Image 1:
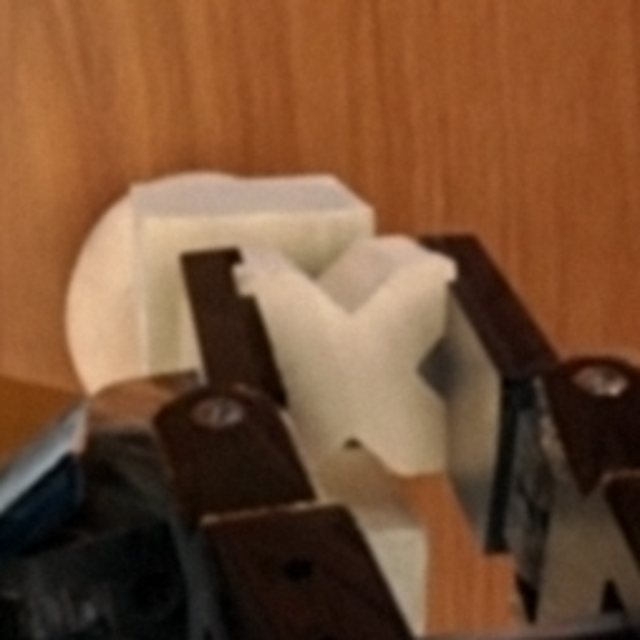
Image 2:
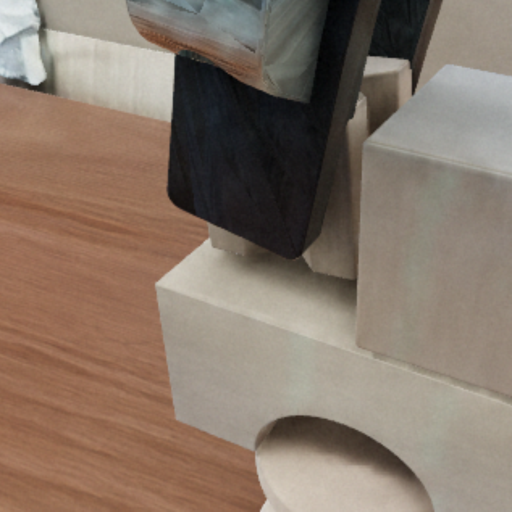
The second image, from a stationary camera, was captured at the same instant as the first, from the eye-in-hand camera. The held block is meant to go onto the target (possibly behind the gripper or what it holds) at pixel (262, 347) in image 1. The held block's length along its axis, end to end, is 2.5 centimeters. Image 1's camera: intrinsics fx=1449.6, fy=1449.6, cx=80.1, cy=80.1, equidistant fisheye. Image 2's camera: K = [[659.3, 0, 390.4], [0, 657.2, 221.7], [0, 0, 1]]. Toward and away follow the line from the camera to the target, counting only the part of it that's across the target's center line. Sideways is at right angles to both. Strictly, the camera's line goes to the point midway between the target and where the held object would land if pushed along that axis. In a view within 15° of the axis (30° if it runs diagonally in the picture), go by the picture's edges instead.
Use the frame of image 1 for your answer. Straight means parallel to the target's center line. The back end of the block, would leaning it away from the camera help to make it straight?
Yes
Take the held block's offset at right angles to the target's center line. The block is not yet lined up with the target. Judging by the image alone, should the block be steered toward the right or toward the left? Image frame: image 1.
Toward the left
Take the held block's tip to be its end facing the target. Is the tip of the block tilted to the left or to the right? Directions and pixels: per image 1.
The tip is tilted to the left.
